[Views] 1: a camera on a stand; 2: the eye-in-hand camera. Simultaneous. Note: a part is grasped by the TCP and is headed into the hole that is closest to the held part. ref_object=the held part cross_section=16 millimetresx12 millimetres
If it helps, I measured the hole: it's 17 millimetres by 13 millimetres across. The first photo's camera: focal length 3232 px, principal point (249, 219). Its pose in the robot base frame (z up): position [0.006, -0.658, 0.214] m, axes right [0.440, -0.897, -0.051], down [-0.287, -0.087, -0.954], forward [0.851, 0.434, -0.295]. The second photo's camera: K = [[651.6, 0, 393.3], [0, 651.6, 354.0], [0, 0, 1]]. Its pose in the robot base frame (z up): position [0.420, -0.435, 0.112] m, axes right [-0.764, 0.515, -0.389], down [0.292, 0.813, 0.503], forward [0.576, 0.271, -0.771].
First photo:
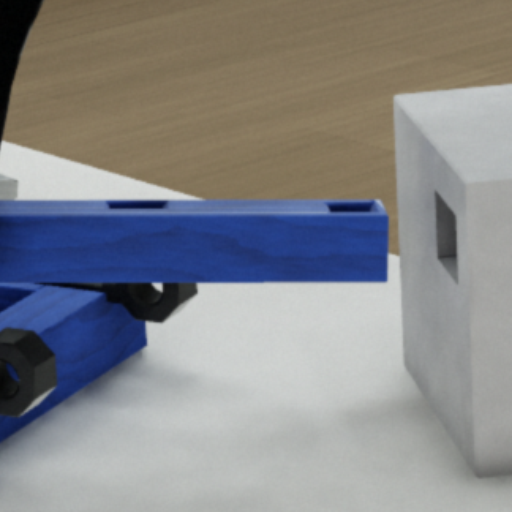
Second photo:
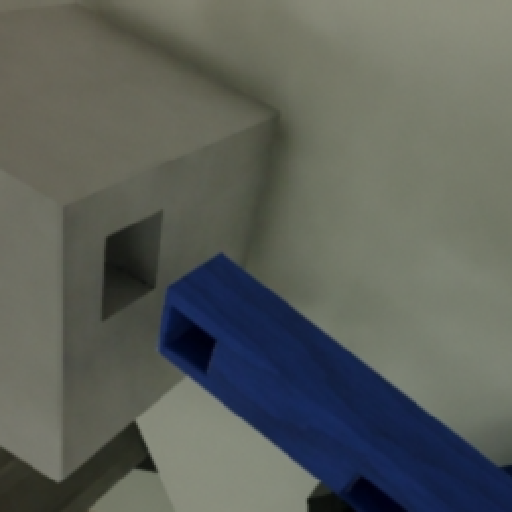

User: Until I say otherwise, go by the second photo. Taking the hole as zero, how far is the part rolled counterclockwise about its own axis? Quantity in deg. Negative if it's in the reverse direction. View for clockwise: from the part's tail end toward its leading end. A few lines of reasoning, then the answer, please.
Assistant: Across its leading end, its midline runs from (160, 319) to (212, 284)
Matched to the hole, that would run from (160, 317) to (211, 286)
So it's rolled about 6° counterclockwise
Answer: 6
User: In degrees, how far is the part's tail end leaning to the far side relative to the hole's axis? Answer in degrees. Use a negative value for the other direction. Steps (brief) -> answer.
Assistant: If it were straight, the part would be seen about 66° from end-on
It's seen about 69° from end-on
Its tail end leans 69 - 66 = 3° to the far side, so its leading end points to the near side
Answer: 3
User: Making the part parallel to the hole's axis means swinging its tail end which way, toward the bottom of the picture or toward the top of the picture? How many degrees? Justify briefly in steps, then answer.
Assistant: Leading end at (187, 301)
50 mm back along its center line: (434, 495)
If it were straight, that would be at (458, 459)
The difference has a component of 43.4 px toward the bottom of the picture
At about 6.56 px/mm, that's 43.4 / 6.56 = 6.6 mm
Its tail end leans asin(6.6 / 50) = 8° that way, so its leading end points toward the top of the picture
Answer: Up, 8 degrees
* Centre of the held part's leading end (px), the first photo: (384, 240)
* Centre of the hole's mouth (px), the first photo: (446, 237)
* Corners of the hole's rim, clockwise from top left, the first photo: (434, 189), (455, 215), (458, 286), (437, 257)
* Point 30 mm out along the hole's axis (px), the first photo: (280, 253)
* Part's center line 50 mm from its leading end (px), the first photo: (102, 240)
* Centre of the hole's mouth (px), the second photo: (132, 265)
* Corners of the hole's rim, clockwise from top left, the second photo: (105, 237), (164, 208), (154, 288), (101, 322)
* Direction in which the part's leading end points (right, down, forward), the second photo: [-0.79, -0.61, 0.08]
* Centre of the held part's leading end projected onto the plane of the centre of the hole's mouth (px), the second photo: (130, 268)
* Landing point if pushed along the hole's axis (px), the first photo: (446, 234)
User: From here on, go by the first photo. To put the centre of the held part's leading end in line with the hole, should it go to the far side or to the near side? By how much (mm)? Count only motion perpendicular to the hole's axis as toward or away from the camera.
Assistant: Near side, 0.2 mm
